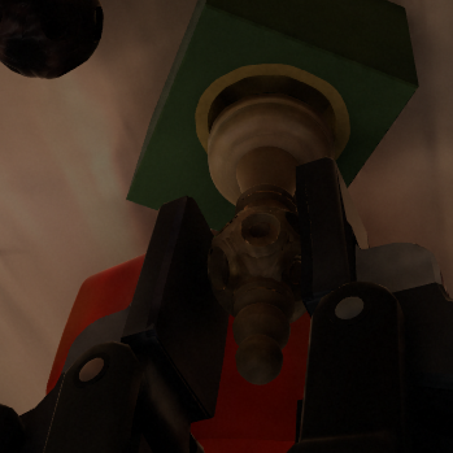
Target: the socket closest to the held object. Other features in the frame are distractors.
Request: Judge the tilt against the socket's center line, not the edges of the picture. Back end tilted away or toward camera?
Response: toward

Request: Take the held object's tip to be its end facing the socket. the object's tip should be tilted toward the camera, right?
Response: yes

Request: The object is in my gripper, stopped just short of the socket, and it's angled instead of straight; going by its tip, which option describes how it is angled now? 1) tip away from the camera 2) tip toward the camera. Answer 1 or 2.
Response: 1

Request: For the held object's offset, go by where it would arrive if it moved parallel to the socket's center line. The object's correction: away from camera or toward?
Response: Toward the camera.

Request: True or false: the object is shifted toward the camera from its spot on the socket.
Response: False
